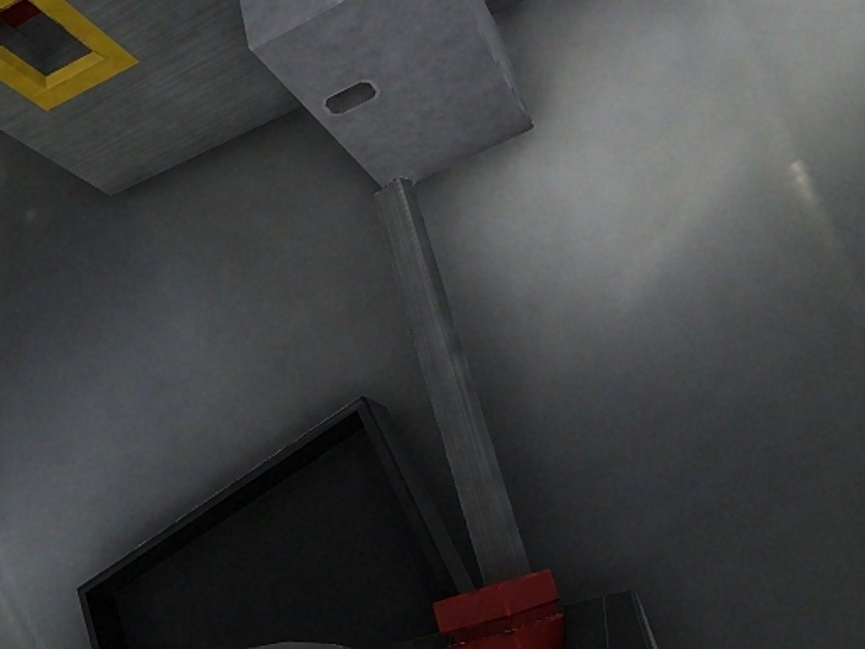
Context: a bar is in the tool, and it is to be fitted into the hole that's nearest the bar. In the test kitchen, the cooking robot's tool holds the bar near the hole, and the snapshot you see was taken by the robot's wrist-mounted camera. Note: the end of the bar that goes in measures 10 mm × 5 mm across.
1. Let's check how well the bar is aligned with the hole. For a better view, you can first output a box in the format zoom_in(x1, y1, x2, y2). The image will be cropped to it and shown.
zoom_in(140, 20, 500, 380)
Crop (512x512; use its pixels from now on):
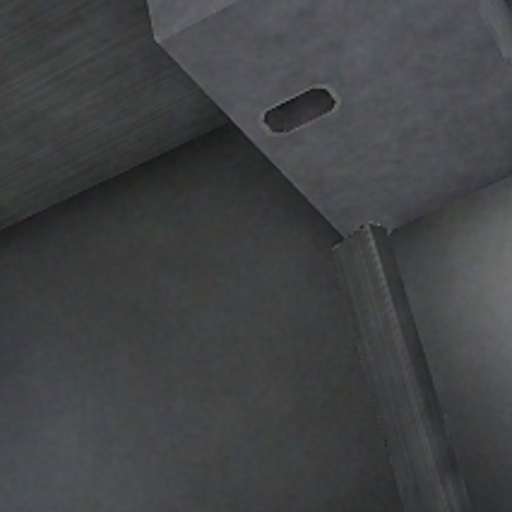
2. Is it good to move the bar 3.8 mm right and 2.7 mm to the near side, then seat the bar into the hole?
No. That move goes the wrong way. Tilt the bar's rear end 7 degrees to the near side, pivoting on its leading end. Roll it 25 degrees clockwise, as seen from its rear end. Shift the bar 3.8 mm left and 2.7 mm to the near side. Then push it straight in.
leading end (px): (356, 235)
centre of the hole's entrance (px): (299, 111)
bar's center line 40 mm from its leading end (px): (428, 476)
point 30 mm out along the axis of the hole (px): (338, 265)
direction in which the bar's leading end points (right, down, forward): [-0.27, -0.91, 0.30]
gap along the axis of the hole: 23.9 mm
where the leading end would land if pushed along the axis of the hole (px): (325, 115)
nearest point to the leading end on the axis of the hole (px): (330, 232)
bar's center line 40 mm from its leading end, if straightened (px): (417, 467)
